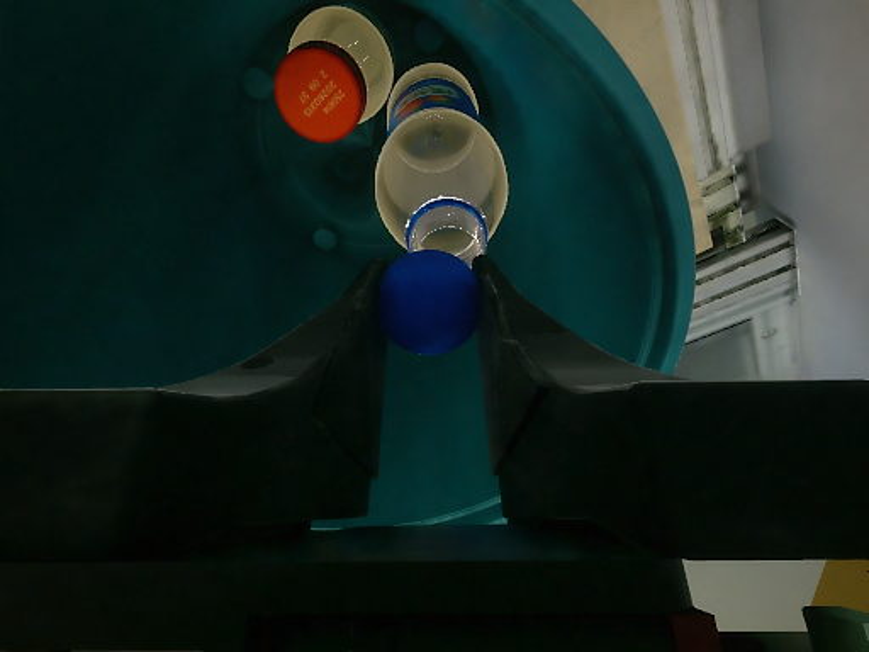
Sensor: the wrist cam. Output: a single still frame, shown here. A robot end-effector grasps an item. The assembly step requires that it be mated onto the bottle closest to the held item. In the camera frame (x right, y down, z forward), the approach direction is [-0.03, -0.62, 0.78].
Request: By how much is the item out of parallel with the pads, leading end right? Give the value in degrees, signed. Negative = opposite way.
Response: -1

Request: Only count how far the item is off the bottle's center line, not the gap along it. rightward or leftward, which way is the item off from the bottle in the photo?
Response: leftward

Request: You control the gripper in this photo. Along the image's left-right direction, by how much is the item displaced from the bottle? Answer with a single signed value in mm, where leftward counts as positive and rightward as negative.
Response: +7.3 mm

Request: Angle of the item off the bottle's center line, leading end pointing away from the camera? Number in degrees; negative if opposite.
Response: 4

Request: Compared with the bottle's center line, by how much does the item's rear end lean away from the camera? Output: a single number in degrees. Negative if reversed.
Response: -4

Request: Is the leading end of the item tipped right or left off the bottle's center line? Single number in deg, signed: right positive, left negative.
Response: 0
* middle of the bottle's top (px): [448, 256]
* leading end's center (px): [429, 294]
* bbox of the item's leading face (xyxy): [380, 249, 478, 333]
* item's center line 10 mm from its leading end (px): [429, 311]
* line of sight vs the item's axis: 31°
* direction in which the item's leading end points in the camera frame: [-0.02, -0.57, 0.82]
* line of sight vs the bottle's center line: 30°
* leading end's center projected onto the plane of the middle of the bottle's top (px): [427, 257]
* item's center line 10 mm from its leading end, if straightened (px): [430, 313]
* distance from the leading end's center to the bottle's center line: 7.3 mm
